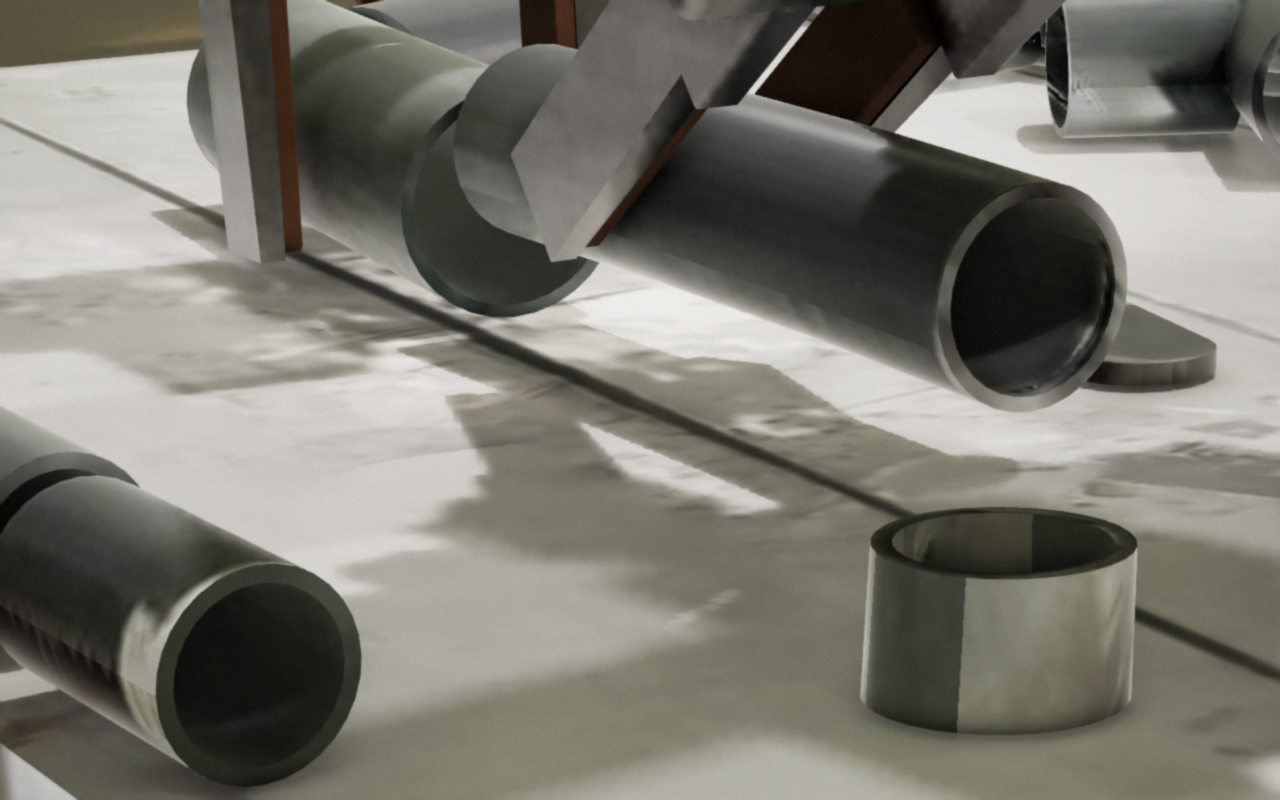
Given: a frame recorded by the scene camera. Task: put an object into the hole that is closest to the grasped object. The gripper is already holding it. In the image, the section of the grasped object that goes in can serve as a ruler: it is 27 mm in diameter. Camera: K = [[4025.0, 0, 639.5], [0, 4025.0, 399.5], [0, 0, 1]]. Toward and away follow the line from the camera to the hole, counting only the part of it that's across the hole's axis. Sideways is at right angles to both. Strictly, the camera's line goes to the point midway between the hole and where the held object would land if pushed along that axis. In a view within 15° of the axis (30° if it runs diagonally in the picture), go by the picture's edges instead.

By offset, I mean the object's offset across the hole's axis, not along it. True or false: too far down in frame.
False
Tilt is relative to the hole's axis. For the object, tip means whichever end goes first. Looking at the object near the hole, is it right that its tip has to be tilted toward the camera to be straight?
No
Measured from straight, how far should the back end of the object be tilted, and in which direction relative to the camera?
7°, toward the camera
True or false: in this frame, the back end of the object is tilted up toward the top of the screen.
True
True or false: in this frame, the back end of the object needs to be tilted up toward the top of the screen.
False
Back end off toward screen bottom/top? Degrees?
Toward screen top, 4°
